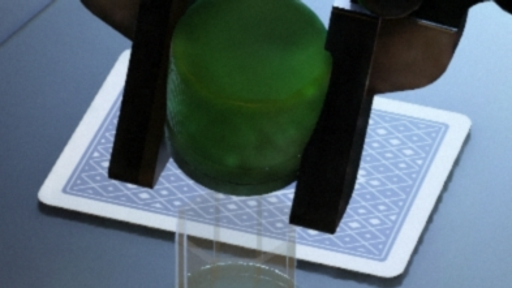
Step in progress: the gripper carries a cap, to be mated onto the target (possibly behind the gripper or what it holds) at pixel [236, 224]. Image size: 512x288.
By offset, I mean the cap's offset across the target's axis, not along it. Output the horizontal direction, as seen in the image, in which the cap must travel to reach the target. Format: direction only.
left
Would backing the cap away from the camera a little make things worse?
Yes
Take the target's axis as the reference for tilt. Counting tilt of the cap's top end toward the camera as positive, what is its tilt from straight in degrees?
15°
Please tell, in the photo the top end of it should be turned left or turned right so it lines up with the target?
left
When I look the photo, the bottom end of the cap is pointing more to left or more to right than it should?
left
